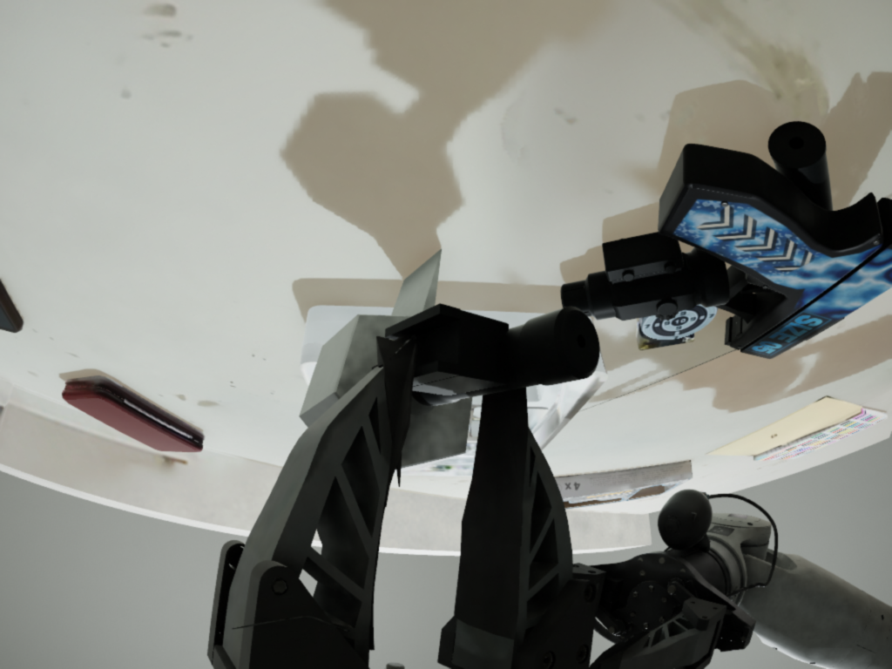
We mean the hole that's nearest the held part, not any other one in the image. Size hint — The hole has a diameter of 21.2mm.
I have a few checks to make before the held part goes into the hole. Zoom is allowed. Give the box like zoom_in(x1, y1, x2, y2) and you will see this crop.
zoom_in(340, 210, 610, 480)
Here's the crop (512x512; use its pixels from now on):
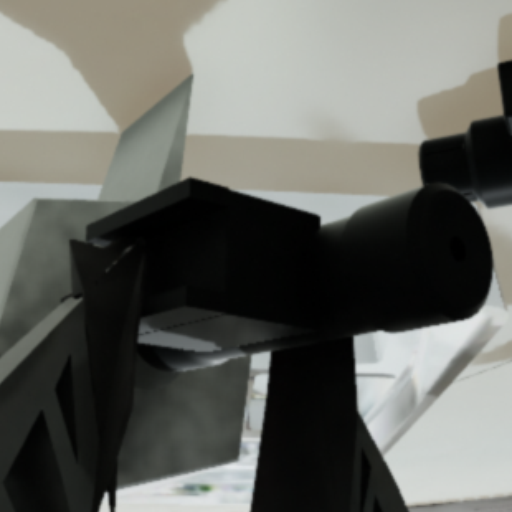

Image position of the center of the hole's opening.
(139, 332)

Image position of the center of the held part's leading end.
(165, 323)

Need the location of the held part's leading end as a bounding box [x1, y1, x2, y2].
[123, 275, 205, 372]

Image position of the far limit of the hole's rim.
(177, 312)

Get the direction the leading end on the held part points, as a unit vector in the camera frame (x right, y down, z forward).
[-0.59, 0.22, 0.78]

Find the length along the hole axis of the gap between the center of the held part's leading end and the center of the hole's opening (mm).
4.5 mm

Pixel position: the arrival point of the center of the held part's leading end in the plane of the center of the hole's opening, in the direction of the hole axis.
(151, 331)

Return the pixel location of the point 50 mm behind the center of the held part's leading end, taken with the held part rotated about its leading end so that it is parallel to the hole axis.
(379, 205)

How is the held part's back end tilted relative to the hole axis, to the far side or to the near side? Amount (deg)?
Near side, 9°

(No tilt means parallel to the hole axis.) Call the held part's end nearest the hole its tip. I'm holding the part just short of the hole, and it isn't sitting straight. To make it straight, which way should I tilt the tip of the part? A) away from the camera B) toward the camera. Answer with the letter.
B

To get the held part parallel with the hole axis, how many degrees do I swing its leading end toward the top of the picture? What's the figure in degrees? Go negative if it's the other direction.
-8

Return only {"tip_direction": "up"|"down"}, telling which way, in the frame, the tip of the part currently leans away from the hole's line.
{"tip_direction": "up"}

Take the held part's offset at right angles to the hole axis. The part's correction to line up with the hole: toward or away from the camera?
Toward
